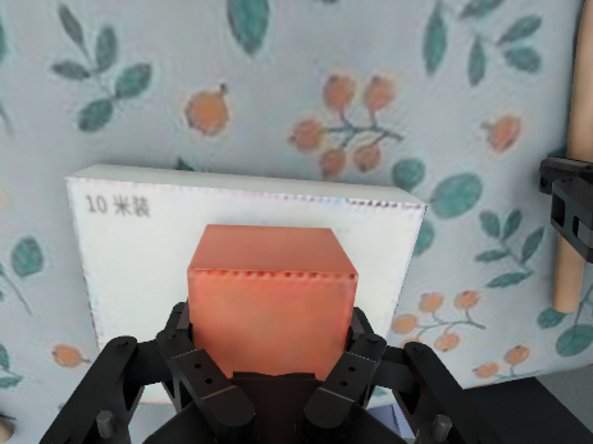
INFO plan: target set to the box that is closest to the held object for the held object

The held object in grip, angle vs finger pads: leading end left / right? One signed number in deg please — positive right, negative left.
0

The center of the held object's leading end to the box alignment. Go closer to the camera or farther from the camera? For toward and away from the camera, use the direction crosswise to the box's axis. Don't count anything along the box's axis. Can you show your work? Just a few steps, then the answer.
Leading end at (266, 278), box at (244, 318)
Gap along the axis ≈ 1.0 mm
Pushed straight on, it lands at (266, 278)
Its miss has a component of 40.2 px closer to the camera
Scale that way ≈ 1.36 px/mm
Offset = 40.2 / 1.36 = 29.6 mm
Answer: Farther

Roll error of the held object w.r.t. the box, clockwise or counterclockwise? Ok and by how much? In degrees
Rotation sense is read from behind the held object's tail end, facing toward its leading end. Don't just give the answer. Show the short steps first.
Across its leading end, its midline runs from (208, 277) to (324, 280)
Matched to the box, that would run from (208, 275) to (324, 282)
So it's rolled about 2° counterclockwise
Answer: Counterclockwise, 2 degrees

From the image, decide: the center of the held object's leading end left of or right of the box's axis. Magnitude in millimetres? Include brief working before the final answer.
Leading end at (266, 278), box at (244, 318)
Gap along the axis ≈ 1.0 mm
Pushed straight on, it lands at (266, 278)
Its miss has a component of 22.6 px right
Scale that way ≈ 1.54 px/mm
Offset = 22.6 / 1.54 = 14.7 mm
Answer: Right, 14.7 mm
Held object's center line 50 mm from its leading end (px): (269, 320)
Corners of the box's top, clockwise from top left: (62, 175), (428, 203), (365, 413), (106, 404)
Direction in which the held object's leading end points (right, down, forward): [-0.03, -0.49, 0.87]
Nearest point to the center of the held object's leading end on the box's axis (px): (244, 319)
